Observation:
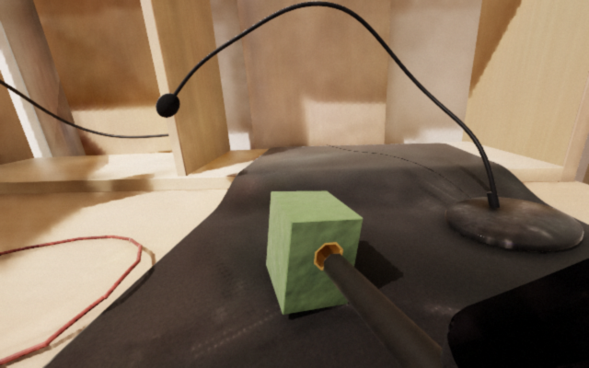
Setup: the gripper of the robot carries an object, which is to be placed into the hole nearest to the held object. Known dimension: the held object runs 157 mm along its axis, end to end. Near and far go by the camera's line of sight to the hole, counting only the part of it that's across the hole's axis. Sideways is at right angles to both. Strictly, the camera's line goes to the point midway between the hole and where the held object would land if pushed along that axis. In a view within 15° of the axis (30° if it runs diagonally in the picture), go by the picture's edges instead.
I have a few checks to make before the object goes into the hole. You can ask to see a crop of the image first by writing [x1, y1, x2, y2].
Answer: [280, 230, 410, 360]
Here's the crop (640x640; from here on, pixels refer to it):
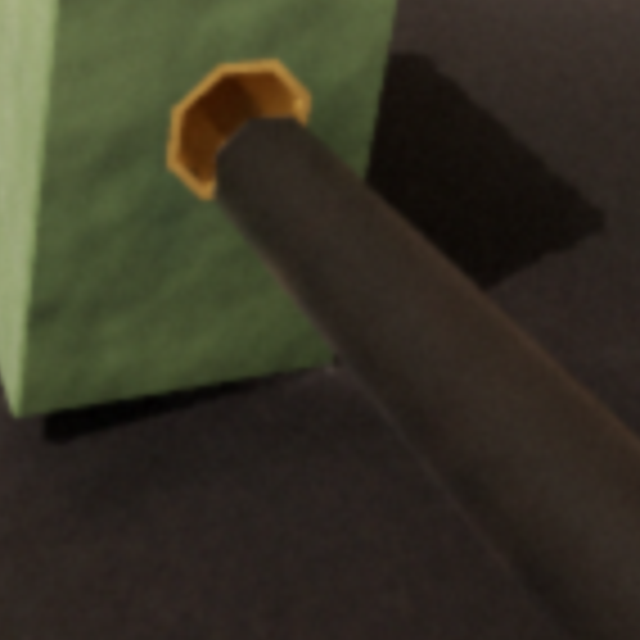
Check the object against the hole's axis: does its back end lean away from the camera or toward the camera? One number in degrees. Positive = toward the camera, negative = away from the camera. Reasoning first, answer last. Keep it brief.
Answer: If it were straight, the object would be seen about 44° from end-on
It's seen about 35° from end-on
Its back end leans 44 - 35 = 9° toward the camera, so its leading end points away from the camera
=> 9
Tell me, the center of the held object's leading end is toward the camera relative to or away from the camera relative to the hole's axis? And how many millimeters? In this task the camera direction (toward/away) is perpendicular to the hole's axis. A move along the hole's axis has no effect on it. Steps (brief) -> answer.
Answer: Leading end at (262, 166), hole at (239, 130)
Gap along the axis ≈ 3.4 mm
Pushed straight in, it lands at (250, 150)
Its miss has a component of 22.5 px away from the camera
Scale that way ≈ 6.36 px/mm
Offset = 22.5 / 6.36 = 3.5 mm
=> away, 3.5 mm
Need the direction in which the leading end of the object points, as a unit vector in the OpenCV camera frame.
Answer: [-0.27, -0.14, 0.95]
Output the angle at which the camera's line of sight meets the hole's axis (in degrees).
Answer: 42 degrees
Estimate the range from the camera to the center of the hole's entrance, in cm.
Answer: 15.5 cm
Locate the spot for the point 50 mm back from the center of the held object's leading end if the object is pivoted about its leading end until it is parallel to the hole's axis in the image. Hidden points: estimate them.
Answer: (527, 518)
